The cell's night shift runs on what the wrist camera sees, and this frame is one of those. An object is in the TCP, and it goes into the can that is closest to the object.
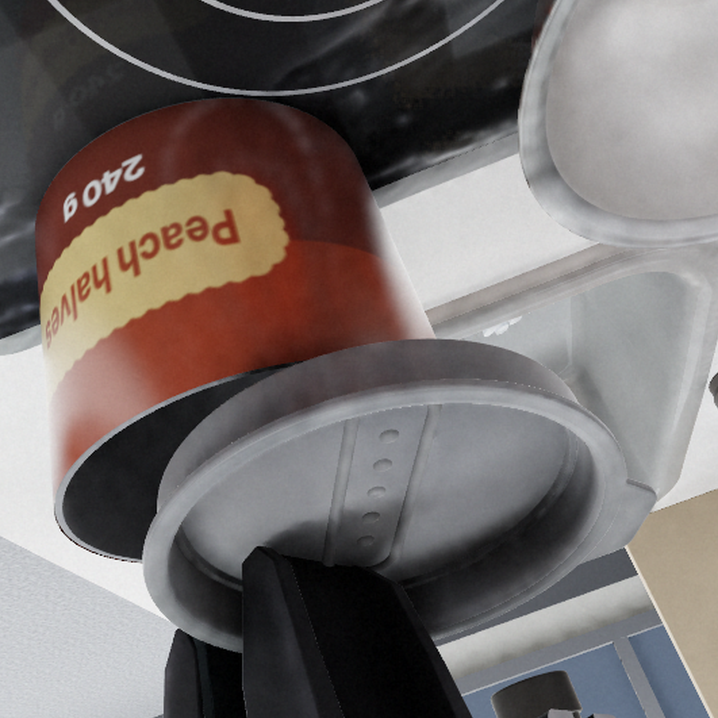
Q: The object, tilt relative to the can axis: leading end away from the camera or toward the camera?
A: away

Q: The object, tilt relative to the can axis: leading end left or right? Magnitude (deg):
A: right, 4°

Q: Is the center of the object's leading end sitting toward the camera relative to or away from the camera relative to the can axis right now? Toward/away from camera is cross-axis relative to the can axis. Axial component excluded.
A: toward
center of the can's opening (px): x=269, y=475
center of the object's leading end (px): x=374, y=482
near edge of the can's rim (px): x=230, y=380
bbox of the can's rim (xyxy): [62, 362, 457, 561]
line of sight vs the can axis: 66°
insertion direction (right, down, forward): [-0.26, -0.75, 0.60]
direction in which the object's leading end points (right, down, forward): [-0.16, -0.65, 0.74]
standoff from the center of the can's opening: 9.3 mm
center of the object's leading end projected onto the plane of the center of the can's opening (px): x=355, y=426
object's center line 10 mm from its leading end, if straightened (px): x=396, y=549
